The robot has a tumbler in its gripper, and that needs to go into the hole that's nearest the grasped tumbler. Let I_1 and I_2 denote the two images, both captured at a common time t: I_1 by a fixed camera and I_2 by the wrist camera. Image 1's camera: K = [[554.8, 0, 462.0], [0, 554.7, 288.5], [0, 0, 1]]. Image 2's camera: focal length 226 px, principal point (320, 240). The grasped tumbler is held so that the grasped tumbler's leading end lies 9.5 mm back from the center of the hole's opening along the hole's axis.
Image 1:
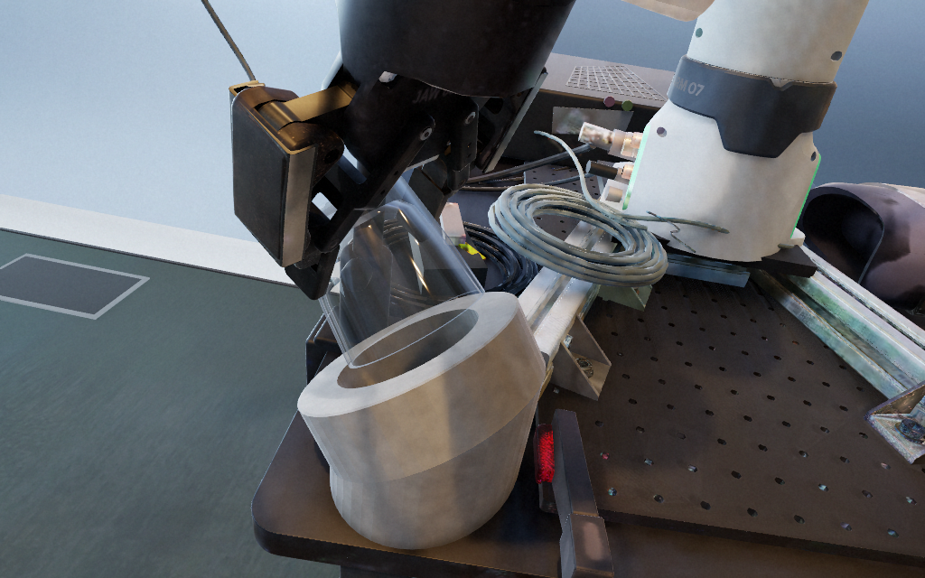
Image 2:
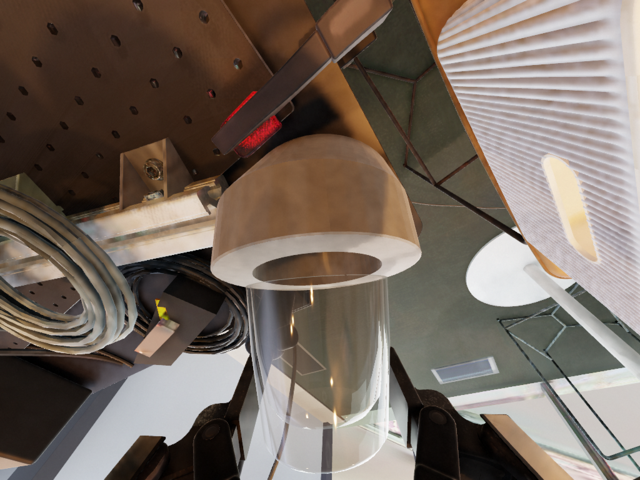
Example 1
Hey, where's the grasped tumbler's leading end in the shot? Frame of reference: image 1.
(417, 326)
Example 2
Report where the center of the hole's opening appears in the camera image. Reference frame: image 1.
(407, 345)
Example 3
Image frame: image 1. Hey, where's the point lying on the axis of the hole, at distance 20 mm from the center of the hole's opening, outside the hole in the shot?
(391, 311)
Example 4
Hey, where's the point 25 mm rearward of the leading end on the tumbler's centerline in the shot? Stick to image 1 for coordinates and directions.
(392, 283)
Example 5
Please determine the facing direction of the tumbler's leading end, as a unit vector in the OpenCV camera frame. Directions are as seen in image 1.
[0.48, 0.87, 0.12]
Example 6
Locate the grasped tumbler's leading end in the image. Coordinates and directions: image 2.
(317, 283)
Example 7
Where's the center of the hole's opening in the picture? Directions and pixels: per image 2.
(317, 272)
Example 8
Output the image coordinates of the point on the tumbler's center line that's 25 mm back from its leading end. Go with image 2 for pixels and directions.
(320, 330)
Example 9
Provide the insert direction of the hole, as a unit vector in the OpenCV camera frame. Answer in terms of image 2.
[-0.07, -0.92, 0.37]
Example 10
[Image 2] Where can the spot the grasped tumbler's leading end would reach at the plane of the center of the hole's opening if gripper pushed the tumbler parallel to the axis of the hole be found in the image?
(315, 267)
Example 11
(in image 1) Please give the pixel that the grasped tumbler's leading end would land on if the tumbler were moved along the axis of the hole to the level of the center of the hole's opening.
(425, 343)
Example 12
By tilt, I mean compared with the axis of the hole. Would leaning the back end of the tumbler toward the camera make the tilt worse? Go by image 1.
No
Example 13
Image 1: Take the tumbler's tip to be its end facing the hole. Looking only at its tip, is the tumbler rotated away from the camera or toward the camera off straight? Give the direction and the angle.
Toward the camera, 6°
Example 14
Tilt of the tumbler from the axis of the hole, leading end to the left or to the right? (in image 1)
Right
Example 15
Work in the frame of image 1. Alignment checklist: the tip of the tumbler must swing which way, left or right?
left
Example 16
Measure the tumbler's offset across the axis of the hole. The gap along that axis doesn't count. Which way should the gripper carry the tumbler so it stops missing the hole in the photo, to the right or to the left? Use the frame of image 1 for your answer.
It should carry it to the left.
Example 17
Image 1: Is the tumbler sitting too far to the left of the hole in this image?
No
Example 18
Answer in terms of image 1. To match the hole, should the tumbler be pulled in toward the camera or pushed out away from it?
Pushed out
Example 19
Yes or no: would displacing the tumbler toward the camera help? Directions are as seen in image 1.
No
